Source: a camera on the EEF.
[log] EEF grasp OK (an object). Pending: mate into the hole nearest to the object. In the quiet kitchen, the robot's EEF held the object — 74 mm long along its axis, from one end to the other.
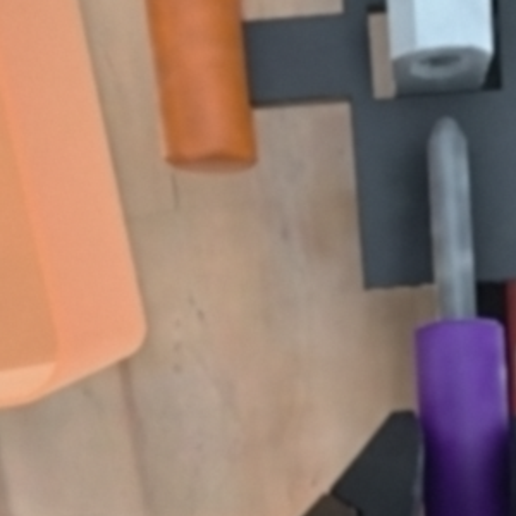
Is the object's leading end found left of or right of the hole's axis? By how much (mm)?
Right, 0.3 mm

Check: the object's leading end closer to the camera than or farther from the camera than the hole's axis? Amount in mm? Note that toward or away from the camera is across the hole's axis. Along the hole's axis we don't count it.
Closer, 1.6 mm

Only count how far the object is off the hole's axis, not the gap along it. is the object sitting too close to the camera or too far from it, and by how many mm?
too close to the camera, 1.6 mm

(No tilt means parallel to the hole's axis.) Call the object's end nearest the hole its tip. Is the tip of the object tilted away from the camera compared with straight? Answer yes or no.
yes

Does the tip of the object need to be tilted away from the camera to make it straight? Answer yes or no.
no
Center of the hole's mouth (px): (440, 66)
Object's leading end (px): (445, 120)
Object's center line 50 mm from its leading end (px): (461, 423)
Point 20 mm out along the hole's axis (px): (447, 192)
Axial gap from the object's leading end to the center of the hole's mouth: 8.9 mm
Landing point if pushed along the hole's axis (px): (442, 62)
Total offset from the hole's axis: 1.7 mm
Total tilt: 12°
